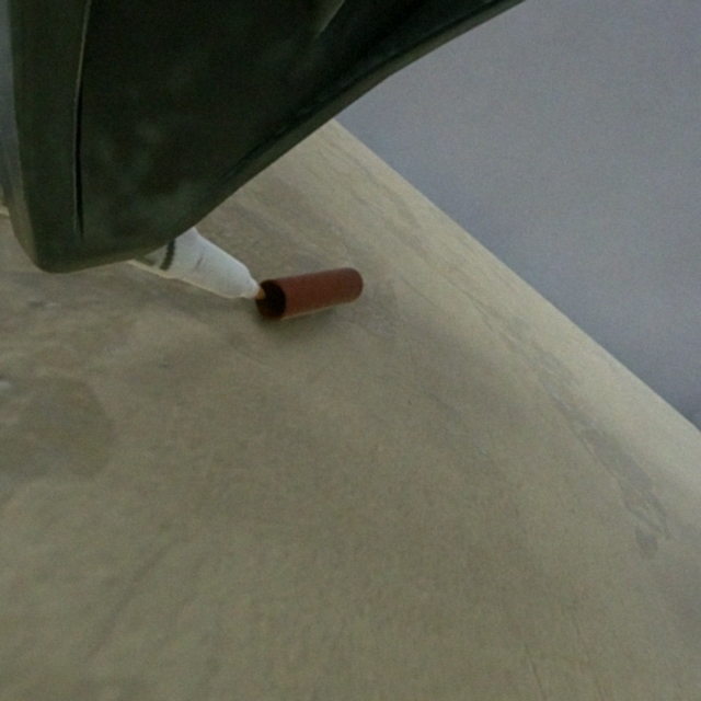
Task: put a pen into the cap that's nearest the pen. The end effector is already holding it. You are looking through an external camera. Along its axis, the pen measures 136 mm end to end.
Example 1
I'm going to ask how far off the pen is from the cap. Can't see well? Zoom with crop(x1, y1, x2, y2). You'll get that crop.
crop(180, 240, 330, 390)
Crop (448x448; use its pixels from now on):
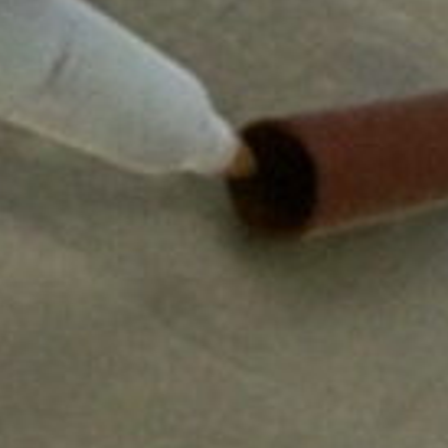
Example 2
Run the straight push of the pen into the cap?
No. Tilt the pen's rear end 16 degrees down in the image and 19 degrees away from the camera, pivoting on its leading end. Then guide it straight in.
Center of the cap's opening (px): (272, 181)
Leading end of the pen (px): (248, 167)
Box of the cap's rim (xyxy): [230, 126, 316, 234]
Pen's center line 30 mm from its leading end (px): (48, 61)
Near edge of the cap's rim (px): (315, 172)
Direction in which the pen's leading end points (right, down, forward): [0.21, 0.09, 0.97]
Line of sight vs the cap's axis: 39 degrees
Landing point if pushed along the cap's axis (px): (277, 161)
